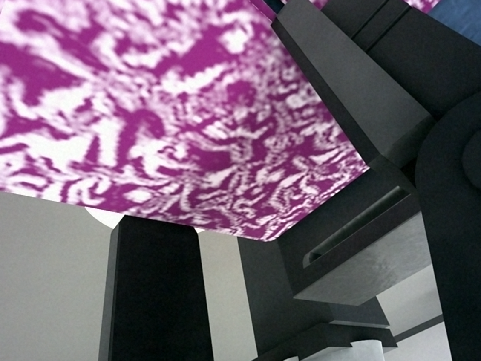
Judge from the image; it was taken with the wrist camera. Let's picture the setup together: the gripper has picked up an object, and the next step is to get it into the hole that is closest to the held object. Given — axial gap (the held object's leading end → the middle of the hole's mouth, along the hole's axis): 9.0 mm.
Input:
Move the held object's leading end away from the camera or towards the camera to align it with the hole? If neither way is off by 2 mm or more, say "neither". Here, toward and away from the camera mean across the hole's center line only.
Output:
Towards
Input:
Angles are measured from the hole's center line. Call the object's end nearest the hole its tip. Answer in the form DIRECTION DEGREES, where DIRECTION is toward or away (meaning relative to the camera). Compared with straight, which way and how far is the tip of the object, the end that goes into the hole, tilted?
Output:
away 6
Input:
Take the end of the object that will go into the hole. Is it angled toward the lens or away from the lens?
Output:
Away from the lens
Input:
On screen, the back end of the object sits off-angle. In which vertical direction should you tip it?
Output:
Up
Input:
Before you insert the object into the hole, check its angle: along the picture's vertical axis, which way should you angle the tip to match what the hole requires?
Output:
Down
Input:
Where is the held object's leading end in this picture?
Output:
(330, 193)
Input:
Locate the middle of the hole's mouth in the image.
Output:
(372, 213)
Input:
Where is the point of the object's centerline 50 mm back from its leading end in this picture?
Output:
(208, 144)
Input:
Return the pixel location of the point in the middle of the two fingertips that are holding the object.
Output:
(223, 157)
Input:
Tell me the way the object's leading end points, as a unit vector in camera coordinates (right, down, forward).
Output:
[0.70, 0.26, 0.66]
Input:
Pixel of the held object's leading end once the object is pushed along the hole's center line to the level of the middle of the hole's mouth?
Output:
(346, 200)
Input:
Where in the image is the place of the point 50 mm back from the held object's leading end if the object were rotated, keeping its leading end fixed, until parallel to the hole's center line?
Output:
(201, 134)
